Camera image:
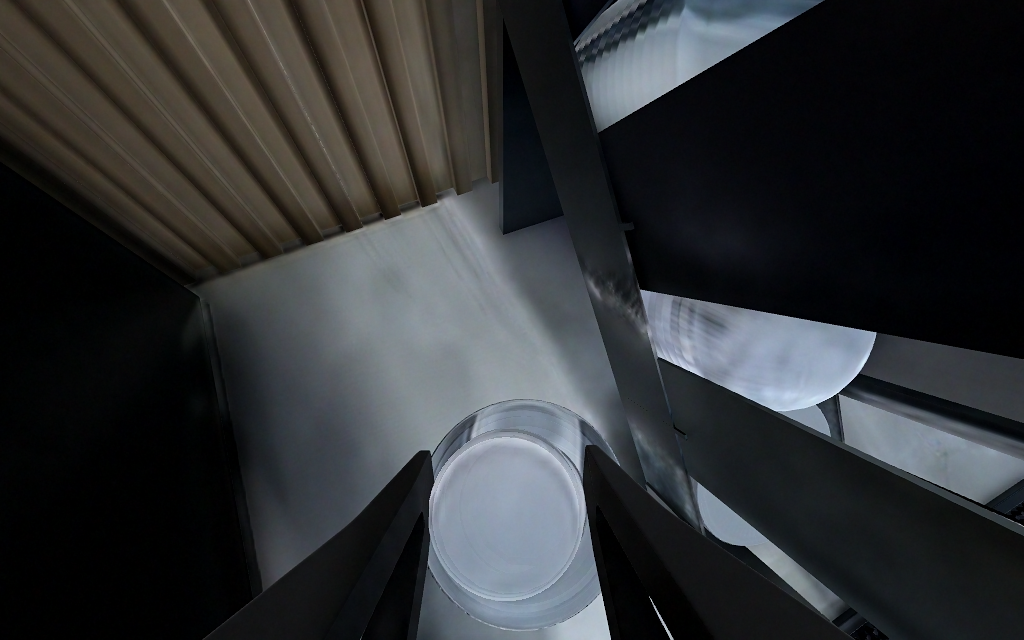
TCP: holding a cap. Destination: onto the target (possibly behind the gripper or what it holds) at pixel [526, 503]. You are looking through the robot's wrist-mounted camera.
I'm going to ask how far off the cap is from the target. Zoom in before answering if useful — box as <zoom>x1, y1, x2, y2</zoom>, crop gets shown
<zoom>350, 300, 630, 580</zoom>
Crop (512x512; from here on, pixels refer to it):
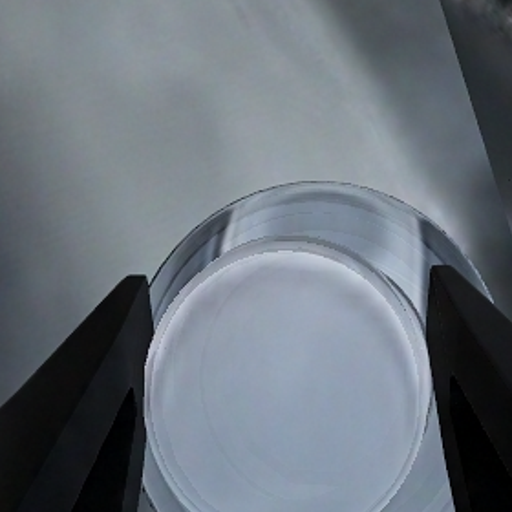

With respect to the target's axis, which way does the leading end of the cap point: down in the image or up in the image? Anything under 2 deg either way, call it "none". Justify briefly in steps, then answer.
Leading end at (289, 367)
20 mm back along its center line: (293, 388)
If it were straight, that would be at (291, 367)
The difference has a component of 21.4 px down in the image
At about 8.01 px/mm, that's 21.4 / 8.01 = 2.7 mm
Its rear end leans asin(2.7 / 20) = 8° that way, so its leading end points up in the image
Answer: up

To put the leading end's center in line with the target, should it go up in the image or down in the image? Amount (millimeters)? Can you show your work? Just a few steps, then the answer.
Leading end at (289, 367), target at (322, 371)
Gap along the axis ≈ 3.7 mm
Pushed straight on, it lands at (289, 367)
Its miss has a component of 4.2 px up in the image
Scale that way ≈ 6.55 px/mm
Offset = 4.2 / 6.55 = 0.6 mm
Answer: down, 0.6 mm

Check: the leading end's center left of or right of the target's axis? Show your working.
Leading end at (289, 367), target at (322, 371)
Gap along the axis ≈ 3.7 mm
Pushed straight on, it lands at (289, 367)
Its miss has a component of 32.9 px left
Scale that way ≈ 5.96 px/mm
Offset = 32.9 / 5.96 = 5.5 mm
Answer: left

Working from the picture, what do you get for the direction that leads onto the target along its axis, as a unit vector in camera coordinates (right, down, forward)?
[-0.02, 0.41, 0.91]

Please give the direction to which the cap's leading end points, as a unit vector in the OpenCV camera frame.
[-0.03, 0.29, 0.96]
